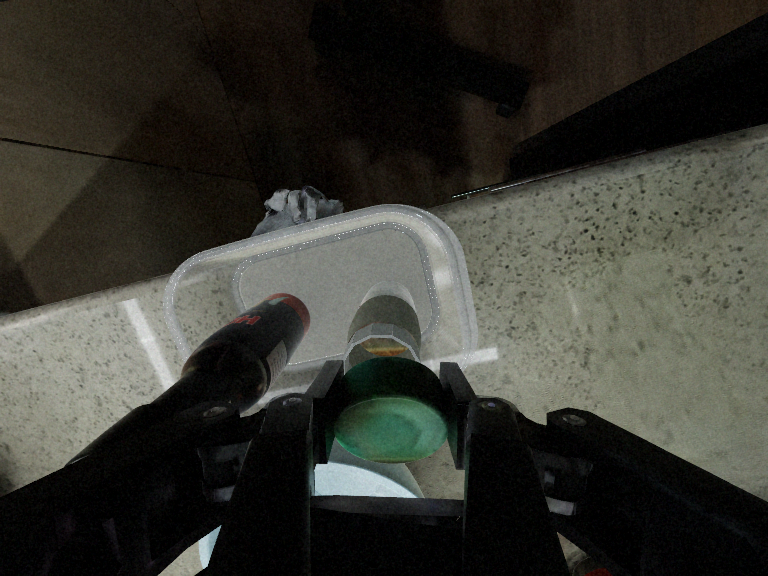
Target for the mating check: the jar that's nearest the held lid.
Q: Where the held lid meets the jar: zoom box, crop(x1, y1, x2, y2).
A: crop(300, 320, 480, 500)
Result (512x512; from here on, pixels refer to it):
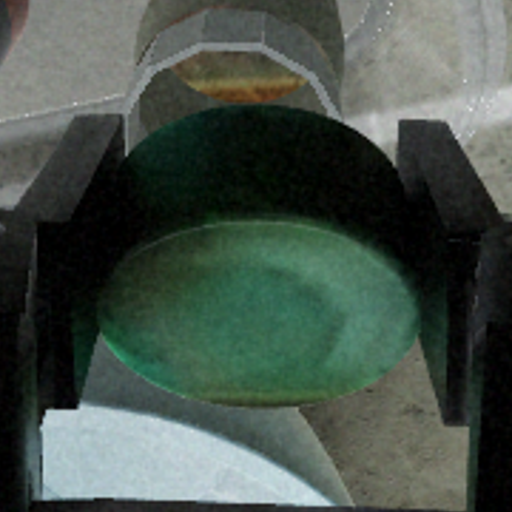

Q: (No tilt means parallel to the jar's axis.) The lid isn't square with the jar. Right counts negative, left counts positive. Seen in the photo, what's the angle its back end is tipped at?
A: -2°

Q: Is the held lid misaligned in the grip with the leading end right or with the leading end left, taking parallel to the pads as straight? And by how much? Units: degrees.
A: 0 degrees
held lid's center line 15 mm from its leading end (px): (255, 306)
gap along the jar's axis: 16.7 mm
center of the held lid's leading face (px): (256, 207)
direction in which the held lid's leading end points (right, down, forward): [0.03, -0.52, 0.85]
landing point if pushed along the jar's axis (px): (258, 144)

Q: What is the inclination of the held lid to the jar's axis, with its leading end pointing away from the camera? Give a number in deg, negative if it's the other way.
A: -16

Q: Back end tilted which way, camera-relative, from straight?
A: Away from the camera.
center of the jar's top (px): (229, 145)
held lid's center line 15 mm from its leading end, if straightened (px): (253, 281)
